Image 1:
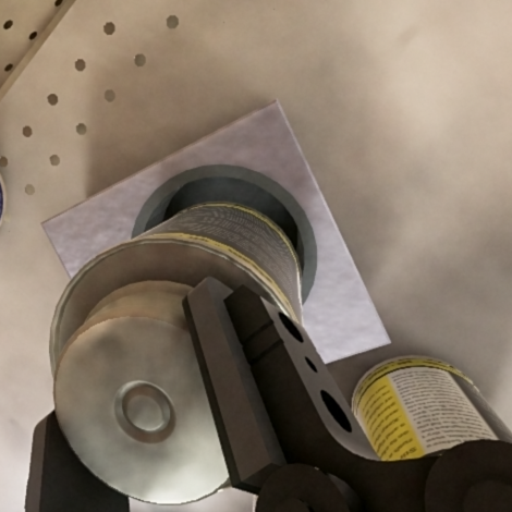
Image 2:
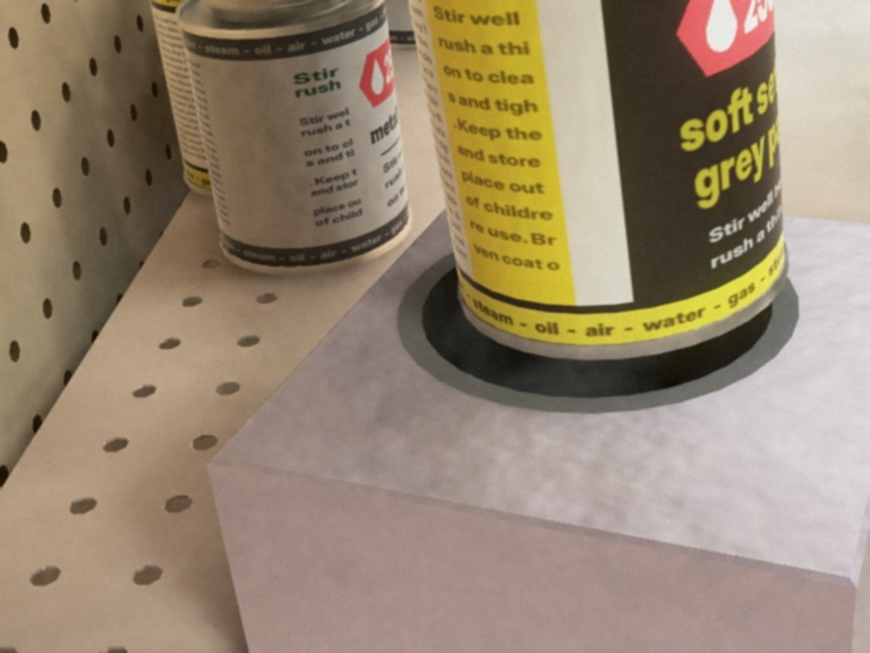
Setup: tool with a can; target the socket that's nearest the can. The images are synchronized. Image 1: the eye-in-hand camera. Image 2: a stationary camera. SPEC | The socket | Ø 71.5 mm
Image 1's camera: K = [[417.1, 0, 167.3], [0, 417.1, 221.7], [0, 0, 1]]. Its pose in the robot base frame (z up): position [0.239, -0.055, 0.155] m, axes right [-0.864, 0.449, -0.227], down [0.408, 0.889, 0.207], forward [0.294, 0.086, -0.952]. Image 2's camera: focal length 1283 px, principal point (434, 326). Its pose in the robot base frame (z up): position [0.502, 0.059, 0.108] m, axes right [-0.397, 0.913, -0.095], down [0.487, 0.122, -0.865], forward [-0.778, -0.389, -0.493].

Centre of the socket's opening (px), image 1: (219, 258)
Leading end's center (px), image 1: (220, 278)
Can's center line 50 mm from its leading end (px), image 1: (194, 323)
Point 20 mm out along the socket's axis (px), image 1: (213, 272)
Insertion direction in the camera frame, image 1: [0.23, -0.21, 0.95]
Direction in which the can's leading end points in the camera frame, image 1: [0.28, -0.15, 0.95]
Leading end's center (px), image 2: (620, 273)
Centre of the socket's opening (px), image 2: (593, 302)
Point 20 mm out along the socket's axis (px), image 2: (590, 214)
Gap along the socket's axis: 8.3 mm
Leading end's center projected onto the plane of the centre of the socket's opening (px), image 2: (621, 309)
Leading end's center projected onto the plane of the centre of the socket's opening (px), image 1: (222, 271)

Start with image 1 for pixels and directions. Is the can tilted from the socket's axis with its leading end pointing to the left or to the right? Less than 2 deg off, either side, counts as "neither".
Right

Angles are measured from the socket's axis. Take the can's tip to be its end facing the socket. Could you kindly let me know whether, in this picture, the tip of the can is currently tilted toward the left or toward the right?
The tip is tilted toward the right.

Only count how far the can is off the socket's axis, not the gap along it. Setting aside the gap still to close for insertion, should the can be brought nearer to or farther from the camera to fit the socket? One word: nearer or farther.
nearer

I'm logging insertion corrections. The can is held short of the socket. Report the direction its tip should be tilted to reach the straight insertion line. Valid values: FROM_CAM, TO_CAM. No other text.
TO_CAM
